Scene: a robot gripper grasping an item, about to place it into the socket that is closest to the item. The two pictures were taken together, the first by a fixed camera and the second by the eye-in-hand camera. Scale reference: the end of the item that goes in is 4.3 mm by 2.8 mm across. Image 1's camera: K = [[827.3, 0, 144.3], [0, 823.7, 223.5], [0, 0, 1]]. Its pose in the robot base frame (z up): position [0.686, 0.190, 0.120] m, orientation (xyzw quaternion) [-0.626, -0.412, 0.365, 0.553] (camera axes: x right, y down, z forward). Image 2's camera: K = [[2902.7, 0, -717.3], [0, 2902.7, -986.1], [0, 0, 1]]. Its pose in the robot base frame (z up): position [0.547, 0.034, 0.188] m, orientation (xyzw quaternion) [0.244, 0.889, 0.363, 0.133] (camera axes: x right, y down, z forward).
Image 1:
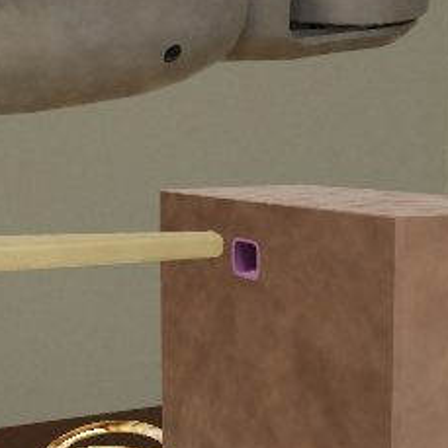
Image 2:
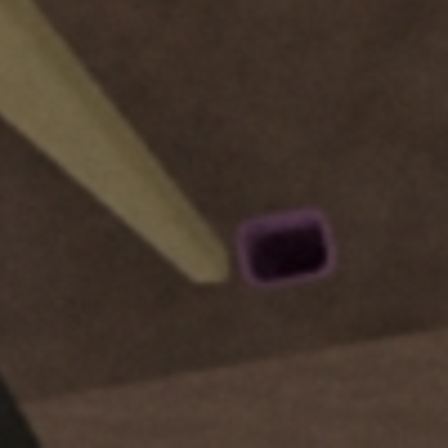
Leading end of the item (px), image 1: (218, 243)
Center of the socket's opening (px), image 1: (245, 258)
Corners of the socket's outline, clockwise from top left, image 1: (234, 239), (257, 244), (257, 277), (234, 271)
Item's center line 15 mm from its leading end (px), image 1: (94, 249)
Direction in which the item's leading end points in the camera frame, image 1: [0.92, -0.03, 0.39]
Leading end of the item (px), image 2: (210, 264)
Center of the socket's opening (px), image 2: (285, 247)
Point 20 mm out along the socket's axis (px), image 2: (184, 134)
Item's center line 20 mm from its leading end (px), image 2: (105, 156)
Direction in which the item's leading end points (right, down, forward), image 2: [0.53, 0.60, 0.60]
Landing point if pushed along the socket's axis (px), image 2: (238, 295)
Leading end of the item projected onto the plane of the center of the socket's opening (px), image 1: (261, 241)
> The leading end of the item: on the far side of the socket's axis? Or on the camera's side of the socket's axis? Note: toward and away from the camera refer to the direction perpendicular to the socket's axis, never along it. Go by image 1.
Camera's side
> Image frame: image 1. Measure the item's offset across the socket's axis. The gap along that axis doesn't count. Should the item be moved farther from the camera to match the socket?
Yes
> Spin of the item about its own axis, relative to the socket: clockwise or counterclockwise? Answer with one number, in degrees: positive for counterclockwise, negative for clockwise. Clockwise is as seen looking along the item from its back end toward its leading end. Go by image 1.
-7.0
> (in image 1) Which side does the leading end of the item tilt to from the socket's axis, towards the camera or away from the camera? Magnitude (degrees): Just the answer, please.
0.1° towards
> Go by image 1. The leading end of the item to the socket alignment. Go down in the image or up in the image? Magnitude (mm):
1.9 mm down
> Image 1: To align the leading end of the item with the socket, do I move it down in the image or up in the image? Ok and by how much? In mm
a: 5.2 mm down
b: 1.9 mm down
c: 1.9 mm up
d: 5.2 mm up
b
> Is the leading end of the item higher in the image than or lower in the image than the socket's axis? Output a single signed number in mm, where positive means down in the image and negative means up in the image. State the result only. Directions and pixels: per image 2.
2.4
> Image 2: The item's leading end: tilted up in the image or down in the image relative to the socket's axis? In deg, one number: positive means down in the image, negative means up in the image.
-1.2
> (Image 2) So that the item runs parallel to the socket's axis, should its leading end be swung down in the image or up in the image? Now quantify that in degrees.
1.2° down
